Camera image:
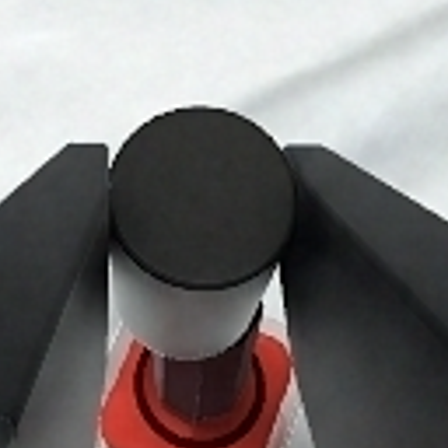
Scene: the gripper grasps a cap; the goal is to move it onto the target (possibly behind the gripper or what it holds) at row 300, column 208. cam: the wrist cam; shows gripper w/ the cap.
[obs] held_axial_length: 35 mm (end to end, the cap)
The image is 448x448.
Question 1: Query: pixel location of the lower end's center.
(185, 285)
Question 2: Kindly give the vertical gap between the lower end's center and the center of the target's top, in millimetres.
1
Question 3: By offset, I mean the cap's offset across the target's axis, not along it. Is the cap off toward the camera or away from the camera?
away from the camera
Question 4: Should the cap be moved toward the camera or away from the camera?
toward the camera
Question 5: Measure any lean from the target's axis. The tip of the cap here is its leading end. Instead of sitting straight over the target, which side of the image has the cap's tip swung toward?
Left
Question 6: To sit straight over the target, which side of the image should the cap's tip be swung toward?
Right
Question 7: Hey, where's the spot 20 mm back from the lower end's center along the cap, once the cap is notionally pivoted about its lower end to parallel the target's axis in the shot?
(189, 210)
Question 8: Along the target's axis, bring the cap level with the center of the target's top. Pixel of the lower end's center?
(184, 289)
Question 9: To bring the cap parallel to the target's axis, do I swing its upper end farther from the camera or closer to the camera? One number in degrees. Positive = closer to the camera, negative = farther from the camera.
-8
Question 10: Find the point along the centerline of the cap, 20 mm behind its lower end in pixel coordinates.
(193, 238)
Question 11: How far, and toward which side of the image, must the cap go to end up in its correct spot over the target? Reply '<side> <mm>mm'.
right 3mm
